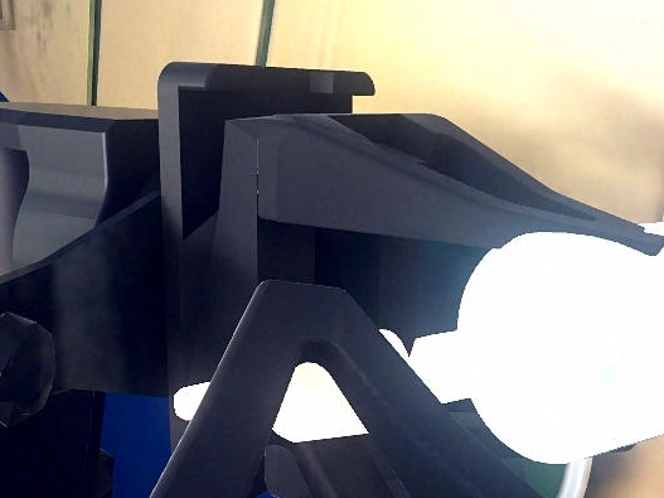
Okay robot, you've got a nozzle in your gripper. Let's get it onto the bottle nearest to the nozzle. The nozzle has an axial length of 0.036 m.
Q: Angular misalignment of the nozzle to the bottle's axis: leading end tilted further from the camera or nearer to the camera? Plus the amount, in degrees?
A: 4° nearer
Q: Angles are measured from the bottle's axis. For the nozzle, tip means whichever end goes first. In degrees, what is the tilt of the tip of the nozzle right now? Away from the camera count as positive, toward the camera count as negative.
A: -4°
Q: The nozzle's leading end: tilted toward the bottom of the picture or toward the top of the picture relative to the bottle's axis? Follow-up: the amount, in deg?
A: 4° down
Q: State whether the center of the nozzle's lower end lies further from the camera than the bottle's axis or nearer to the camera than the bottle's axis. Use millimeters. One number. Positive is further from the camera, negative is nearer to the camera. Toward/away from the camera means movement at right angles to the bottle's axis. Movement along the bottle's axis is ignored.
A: -2
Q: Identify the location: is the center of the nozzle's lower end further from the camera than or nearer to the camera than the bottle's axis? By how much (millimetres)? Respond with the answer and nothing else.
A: 2 mm nearer
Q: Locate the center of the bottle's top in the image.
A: (429, 370)
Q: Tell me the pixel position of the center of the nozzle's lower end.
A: (388, 379)
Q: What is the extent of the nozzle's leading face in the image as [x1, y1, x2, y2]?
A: [364, 329, 413, 429]
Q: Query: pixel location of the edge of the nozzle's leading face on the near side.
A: (412, 374)
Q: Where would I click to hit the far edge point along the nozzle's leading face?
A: (365, 384)
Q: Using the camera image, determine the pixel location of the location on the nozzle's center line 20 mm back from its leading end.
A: (277, 393)
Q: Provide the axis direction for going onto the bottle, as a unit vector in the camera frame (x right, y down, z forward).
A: [0.79, -0.14, 0.60]
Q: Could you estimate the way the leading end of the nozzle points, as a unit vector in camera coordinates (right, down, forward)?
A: [0.84, -0.09, 0.53]
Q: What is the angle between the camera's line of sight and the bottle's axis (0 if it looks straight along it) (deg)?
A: 54
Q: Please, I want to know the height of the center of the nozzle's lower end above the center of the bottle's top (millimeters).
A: 11
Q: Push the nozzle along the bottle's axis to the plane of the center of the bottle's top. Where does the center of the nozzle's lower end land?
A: (437, 370)
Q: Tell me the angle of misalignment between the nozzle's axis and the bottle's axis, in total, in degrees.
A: 6
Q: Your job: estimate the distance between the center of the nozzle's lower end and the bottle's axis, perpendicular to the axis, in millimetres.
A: 2
